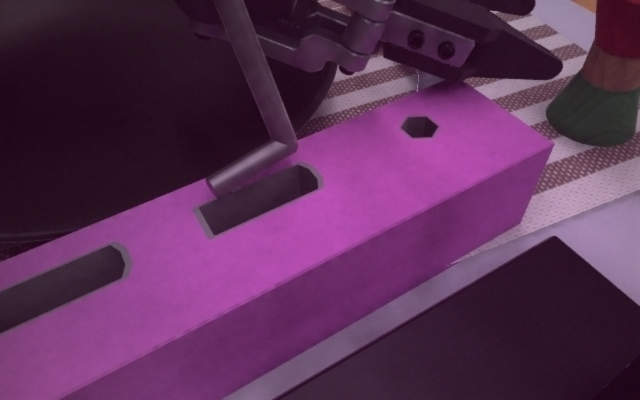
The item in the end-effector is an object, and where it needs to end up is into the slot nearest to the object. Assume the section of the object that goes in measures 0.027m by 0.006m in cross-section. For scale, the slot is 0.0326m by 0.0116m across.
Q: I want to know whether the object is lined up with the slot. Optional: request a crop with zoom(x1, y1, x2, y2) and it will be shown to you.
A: zoom(80, 0, 430, 350)
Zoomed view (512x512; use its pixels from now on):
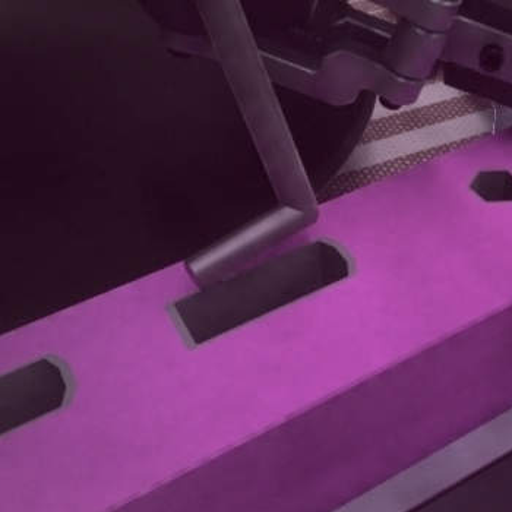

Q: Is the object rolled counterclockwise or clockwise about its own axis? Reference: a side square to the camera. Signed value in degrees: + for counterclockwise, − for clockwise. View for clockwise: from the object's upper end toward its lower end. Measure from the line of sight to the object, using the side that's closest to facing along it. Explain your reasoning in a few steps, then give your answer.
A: Across its lower end, its midline runs from [199, 290] to [320, 216]
Square to the camera, that would run from [194, 282] to [327, 222]
So it's rolled about 16° counterclockwise
Final answer: 16

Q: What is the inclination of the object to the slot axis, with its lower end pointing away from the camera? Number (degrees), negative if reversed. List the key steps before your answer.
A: If it were straight, the object would be seen about 47° from end-on
It's seen about 64° from end-on
Its upper end leans 64 - 47 = 17° away from the camera, so its lower end points towards the camera
Final answer: -17

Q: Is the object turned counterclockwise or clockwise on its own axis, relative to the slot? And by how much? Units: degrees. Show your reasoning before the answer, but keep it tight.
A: Across its lower end, its midline runs from [199, 290] to [320, 216]
Matched to the slot, that would run from [197, 287] to [323, 218]
So it's rolled about 6° counterclockwise
Final answer: counterclockwise, 6°

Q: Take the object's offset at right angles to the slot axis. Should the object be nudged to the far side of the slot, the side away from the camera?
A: No

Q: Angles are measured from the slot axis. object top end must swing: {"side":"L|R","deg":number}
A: {"side":"R","deg":12}

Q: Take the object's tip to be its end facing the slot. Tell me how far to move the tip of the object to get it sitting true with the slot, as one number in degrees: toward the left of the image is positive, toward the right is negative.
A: 12°
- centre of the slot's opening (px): [265, 287]
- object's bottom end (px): [261, 252]
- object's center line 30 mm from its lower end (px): [192, 101]
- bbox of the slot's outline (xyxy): [175, 241, 348, 344]
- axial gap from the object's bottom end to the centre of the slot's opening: 5.2 mm
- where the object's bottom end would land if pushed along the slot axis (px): [265, 271]
